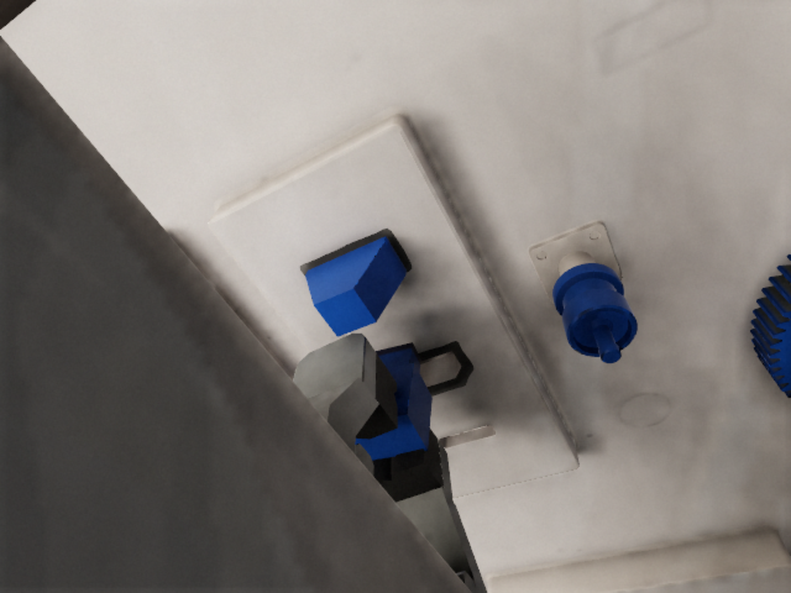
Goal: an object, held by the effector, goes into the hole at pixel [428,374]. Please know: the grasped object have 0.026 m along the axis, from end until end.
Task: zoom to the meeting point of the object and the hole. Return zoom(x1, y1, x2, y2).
zoom(240, 230, 500, 490)
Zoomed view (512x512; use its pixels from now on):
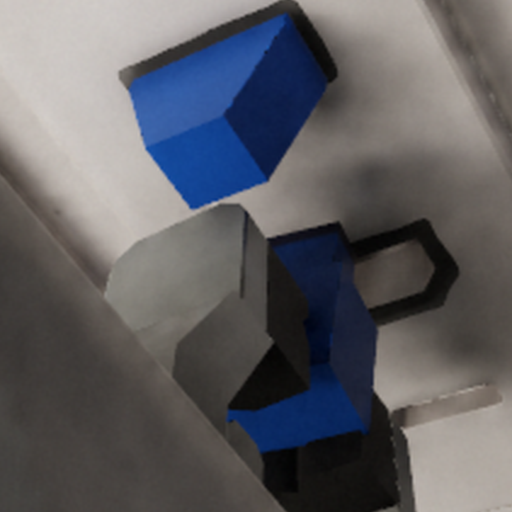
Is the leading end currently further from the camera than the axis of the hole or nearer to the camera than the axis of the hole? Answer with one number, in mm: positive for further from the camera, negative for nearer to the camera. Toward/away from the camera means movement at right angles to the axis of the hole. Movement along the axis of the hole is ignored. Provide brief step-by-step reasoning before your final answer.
Leading end at (293, 256), hole at (369, 284)
Gap along the axis ≈ 0.9 mm
Pushed straight in, it lands at (293, 252)
Its miss has a component of 24.9 px nearer to the camera
Scale that way ≈ 5.44 px/mm
Offset = 24.9 / 5.44 = 4.6 mm
=> -4.6
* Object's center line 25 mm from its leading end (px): (264, 408)
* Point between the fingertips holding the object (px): (268, 331)
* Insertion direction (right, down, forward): [0.08, -0.58, 0.81]
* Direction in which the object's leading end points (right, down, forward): [0.12, -0.59, 0.80]
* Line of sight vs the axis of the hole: 44°
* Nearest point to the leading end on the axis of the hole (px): (369, 289)
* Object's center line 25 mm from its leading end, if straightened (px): (273, 407)
